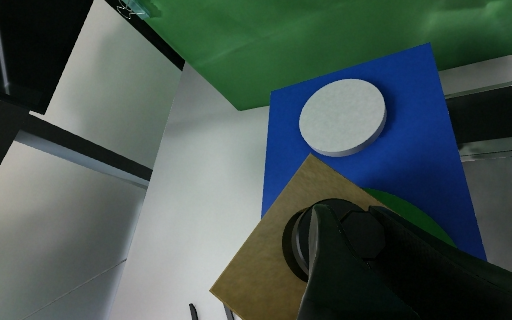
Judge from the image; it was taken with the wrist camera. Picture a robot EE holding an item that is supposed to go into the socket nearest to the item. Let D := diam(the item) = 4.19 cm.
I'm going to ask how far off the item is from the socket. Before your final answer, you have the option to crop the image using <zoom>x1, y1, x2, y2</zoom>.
<zoom>230, 150, 400, 320</zoom>
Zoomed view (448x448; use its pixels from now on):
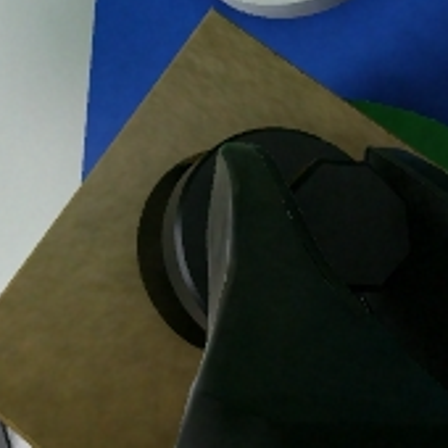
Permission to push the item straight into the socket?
Not yet. Shift the item 4.2 mm towards the camera. Then slide it straight in.
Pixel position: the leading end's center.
(262, 244)
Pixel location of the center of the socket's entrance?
(236, 249)
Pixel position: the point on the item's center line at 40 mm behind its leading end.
(342, 224)
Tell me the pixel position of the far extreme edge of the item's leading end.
(359, 231)
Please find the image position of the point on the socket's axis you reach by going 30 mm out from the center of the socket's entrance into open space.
(288, 242)
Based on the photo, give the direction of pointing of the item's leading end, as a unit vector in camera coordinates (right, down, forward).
[-0.04, 0.37, 0.93]
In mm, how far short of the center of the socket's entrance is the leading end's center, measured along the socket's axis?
4.2 mm
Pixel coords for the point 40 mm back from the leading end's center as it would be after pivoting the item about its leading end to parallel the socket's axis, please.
(348, 232)
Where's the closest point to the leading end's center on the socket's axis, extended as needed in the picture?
(242, 248)
